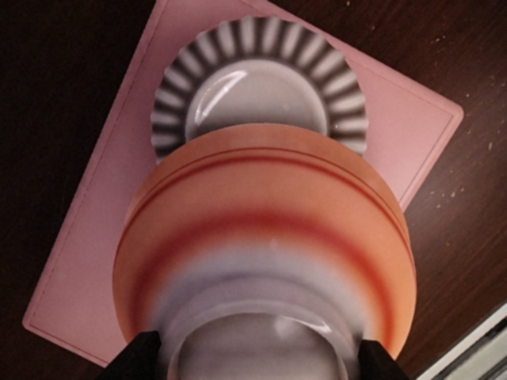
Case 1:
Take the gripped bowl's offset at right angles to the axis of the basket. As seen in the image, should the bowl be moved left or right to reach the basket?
Left
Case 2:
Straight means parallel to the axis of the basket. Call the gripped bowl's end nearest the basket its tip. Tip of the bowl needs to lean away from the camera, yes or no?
Yes
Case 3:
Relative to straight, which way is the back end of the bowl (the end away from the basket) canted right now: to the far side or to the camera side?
Far side
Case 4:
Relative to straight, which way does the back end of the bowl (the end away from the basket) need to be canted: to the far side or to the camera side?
Camera side
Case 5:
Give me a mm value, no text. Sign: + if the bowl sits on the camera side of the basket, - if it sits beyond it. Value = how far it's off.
17.6
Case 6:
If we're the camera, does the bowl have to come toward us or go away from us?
away from us
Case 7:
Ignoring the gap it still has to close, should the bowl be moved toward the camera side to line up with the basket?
No
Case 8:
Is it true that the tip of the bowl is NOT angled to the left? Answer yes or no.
no
